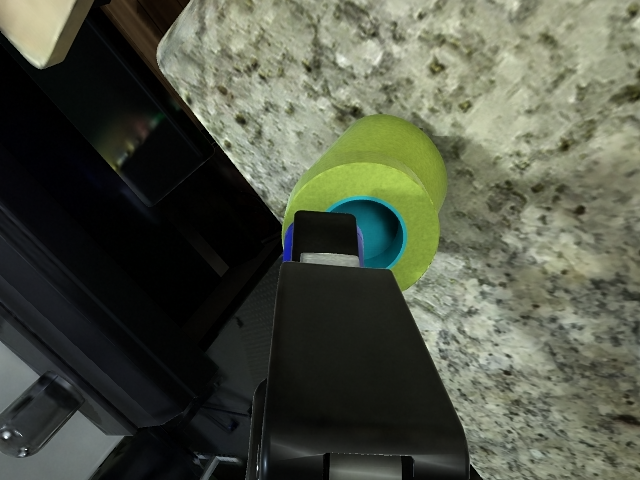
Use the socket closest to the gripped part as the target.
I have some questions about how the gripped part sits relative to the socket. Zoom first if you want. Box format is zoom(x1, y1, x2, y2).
zoom(150, 80, 450, 380)
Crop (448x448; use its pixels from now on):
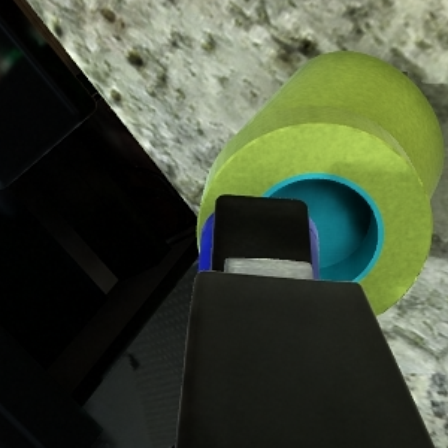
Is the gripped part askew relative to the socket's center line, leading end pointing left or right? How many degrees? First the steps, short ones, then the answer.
Leading end at (259, 239)
10 mm back along its center line: (258, 268)
If it were straight, that would be at (259, 257)
The difference has a component of 1.2 px left
At about 3.98 px/mm, that's 1.2 / 3.98 = 0.3 mm
Its tail end leans asin(0.3 / 10) = 2° that way, so its leading end points right
Answer: 2° right
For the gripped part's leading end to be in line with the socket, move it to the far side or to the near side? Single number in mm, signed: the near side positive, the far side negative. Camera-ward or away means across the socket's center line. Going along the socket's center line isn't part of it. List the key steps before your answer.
Leading end at (259, 239), socket at (314, 238)
Gap along the axis ≈ 8.0 mm
Pushed straight in, it lands at (259, 226)
Its miss has a component of 15.4 px to the near side
Scale that way ≈ 3.26 px/mm
Offset = 15.4 / 3.26 = 4.7 mm
Answer: -4.7
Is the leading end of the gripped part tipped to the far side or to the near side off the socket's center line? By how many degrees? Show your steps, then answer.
If it were straight, the gripped part would be seen about 27° from end-on
It's seen about 47° from end-on
Its tail end leans 47 - 27 = 20° to the far side, so its leading end points to the near side
Answer: 20° to the near side
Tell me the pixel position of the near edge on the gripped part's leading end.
(254, 196)
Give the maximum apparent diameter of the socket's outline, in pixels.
128
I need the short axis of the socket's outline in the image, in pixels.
114
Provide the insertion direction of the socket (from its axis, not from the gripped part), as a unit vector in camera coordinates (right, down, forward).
[0.02, -0.45, 0.89]
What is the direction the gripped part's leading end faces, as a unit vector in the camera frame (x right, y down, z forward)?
[0.02, -0.73, 0.68]
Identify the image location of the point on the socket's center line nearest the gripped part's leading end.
(315, 251)
